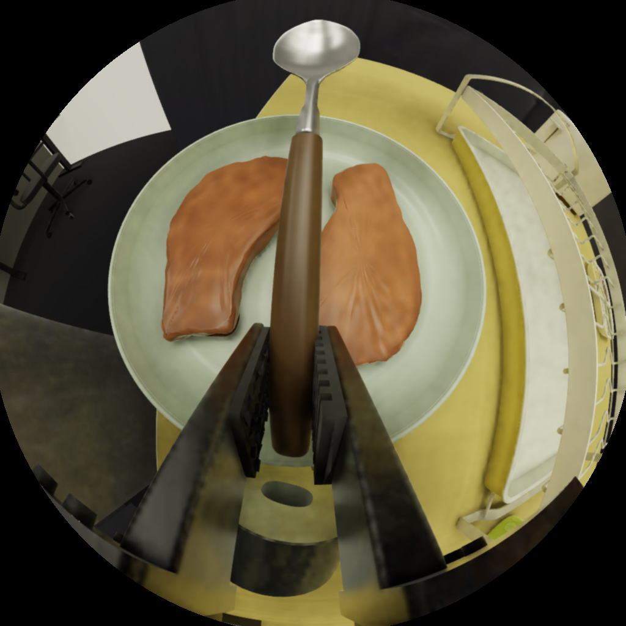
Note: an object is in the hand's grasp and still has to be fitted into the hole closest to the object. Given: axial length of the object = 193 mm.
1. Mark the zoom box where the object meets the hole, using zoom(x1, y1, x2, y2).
zoom(180, 290, 440, 550)
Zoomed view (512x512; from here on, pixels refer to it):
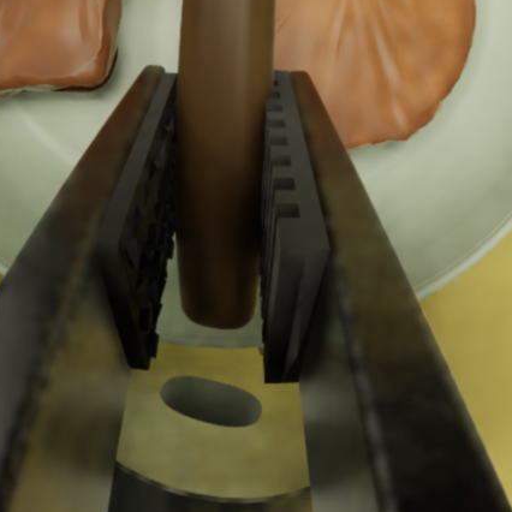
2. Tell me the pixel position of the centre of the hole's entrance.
(211, 400)
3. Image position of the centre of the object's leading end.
(218, 317)
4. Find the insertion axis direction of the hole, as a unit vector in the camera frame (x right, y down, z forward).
[-0.22, 0.95, -0.24]
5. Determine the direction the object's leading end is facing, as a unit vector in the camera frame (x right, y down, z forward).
[-0.05, 0.99, 0.12]
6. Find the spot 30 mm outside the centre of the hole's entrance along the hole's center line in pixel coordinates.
(248, 255)
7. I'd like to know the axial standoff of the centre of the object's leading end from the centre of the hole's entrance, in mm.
17
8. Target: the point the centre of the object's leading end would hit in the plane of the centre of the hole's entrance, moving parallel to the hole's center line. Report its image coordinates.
(200, 391)
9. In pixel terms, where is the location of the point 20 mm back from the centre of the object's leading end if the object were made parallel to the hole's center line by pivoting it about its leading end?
(244, 213)
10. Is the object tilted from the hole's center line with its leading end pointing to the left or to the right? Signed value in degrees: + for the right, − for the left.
8.8
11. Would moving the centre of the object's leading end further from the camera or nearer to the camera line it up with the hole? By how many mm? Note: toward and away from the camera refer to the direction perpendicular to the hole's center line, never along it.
2 mm nearer
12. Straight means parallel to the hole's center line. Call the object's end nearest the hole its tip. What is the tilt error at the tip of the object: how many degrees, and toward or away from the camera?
21.0° away from the camera
